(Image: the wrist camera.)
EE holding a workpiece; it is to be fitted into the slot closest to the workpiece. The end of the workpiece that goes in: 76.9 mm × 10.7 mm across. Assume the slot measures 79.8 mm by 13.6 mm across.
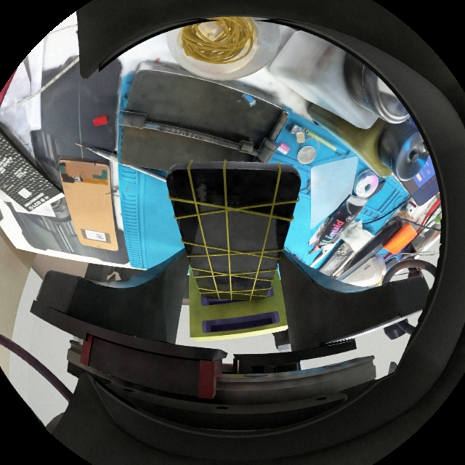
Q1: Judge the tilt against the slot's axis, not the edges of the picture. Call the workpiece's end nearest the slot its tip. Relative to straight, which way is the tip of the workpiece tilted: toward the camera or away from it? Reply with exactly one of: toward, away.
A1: toward
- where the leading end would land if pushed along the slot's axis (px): [233, 297]
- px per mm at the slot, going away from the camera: 0.8
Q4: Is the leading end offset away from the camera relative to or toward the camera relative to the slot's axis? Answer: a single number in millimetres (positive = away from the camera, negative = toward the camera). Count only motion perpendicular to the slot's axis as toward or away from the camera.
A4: -1
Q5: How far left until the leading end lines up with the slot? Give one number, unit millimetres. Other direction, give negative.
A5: -4
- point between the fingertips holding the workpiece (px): [233, 246]
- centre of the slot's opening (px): [237, 296]
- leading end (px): [233, 297]
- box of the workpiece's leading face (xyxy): [207, 292, 260, 301]
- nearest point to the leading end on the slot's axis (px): [237, 295]
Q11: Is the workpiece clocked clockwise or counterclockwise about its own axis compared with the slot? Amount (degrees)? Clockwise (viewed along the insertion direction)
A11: clockwise, 8.6°
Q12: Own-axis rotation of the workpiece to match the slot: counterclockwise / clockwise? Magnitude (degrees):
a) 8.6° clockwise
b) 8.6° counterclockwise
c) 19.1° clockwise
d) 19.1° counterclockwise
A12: b
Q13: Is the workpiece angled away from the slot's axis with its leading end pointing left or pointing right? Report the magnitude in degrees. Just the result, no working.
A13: left, 4.9°
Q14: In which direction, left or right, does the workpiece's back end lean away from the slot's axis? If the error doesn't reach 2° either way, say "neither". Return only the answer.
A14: right
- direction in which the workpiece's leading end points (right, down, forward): [0.01, 0.68, 0.73]
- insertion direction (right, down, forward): [0.08, 0.63, 0.77]
